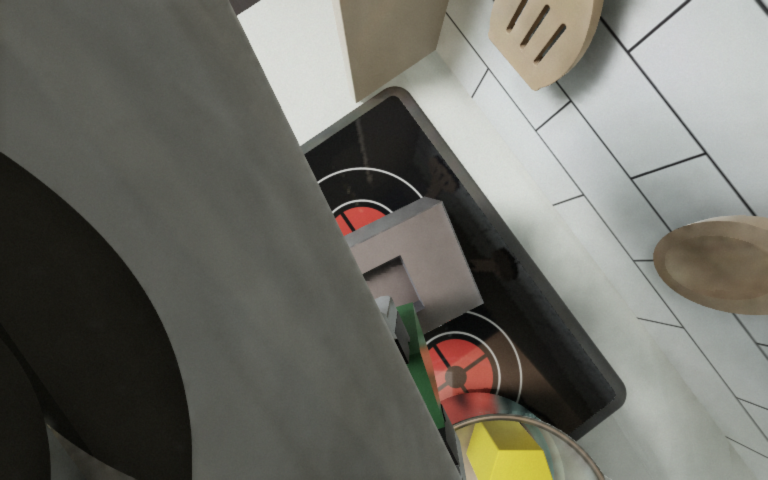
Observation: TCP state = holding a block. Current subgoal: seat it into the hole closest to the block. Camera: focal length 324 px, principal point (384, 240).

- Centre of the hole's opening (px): (374, 302)
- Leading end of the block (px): (378, 344)
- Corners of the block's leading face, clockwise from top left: (324, 328), (412, 302), (431, 360), (345, 383)
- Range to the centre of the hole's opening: 15.2 cm
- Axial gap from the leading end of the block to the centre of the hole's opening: 20.3 mm
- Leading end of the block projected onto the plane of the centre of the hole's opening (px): (371, 321)
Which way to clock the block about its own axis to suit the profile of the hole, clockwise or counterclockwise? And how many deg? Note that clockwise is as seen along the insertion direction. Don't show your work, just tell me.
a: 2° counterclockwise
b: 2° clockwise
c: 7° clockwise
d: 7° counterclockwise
d
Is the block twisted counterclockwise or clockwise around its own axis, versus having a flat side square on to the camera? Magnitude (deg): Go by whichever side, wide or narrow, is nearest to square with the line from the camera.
Counterclockwise, 23°
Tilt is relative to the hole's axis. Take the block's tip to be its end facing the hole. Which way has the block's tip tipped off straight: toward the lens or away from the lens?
Away from the lens, by 5°.
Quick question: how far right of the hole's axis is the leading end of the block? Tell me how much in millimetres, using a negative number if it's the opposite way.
-4.0
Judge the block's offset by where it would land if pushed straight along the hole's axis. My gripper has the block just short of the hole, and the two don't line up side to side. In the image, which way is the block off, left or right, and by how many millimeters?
Left, 4.0 mm
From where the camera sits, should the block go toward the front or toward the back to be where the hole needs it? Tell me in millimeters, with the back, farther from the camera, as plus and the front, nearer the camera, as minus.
-9.0 mm
